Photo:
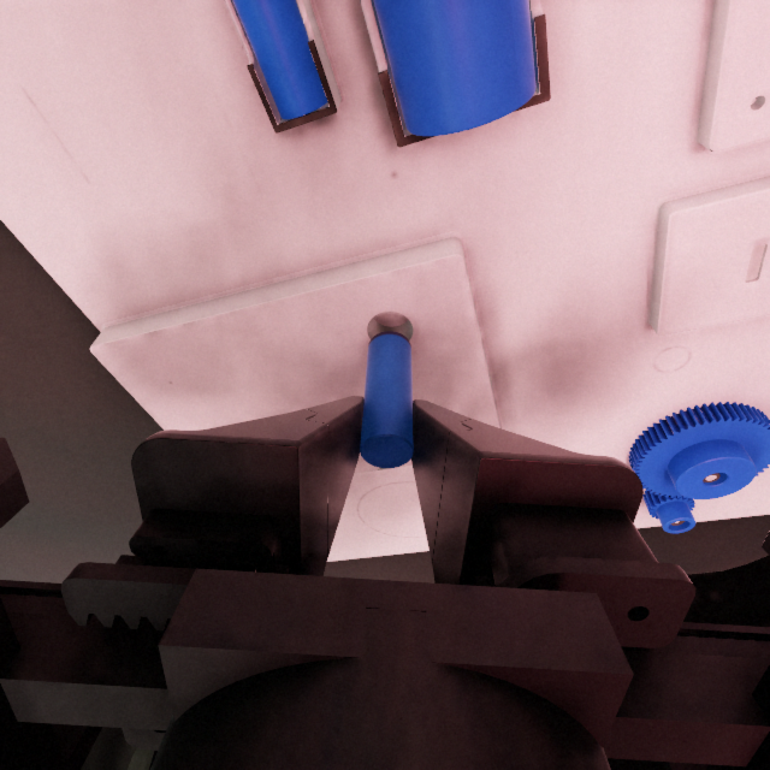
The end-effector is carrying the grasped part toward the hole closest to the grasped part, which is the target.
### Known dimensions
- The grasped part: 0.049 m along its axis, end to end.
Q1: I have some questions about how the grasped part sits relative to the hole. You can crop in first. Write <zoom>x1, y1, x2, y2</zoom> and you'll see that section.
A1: <zoom>280, 290, 480, 490</zoom>
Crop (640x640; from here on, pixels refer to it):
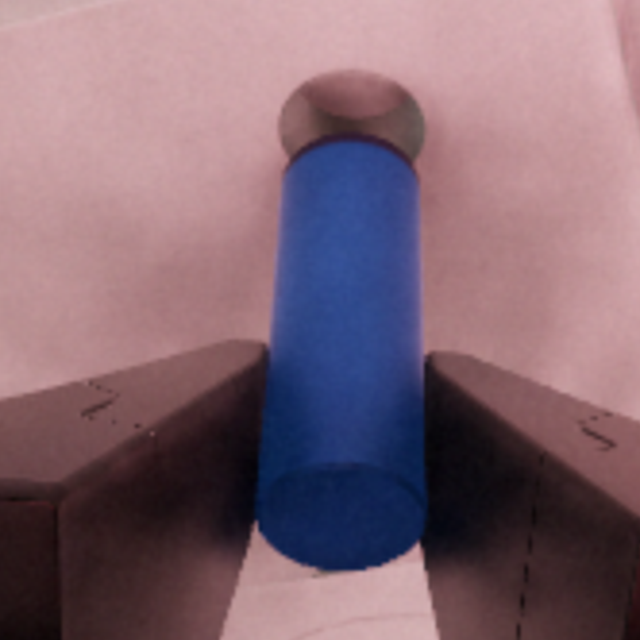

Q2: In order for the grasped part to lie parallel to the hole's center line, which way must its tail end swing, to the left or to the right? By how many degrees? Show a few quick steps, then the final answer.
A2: Leading end at [350, 185]
30 mm back along its center line: [346, 372]
If it were straight, that would be at [340, 373]
The difference has a component of 5.7 px to the right
At about 9.87 px/mm, that's 5.7 / 9.87 = 0.6 mm
Its tail end leans asin(0.6 / 30) = 1° that way, so its leading end points to the left
Answer: Left, 1°

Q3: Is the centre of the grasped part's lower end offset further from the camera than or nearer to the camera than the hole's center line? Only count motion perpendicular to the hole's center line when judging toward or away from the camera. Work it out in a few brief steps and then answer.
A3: Leading end at [350, 185], hole at [351, 131]
Gap along the axis ≈ 3.9 mm
Pushed straight in, it lands at [351, 164]
Its miss has a component of 32.7 px further from the camera
Scale that way ≈ 6.81 px/mm
Offset = 32.7 / 6.81 = 4.8 mm
Answer: Further

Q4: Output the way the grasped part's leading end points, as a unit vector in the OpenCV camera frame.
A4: [0.02, -0.69, 0.73]
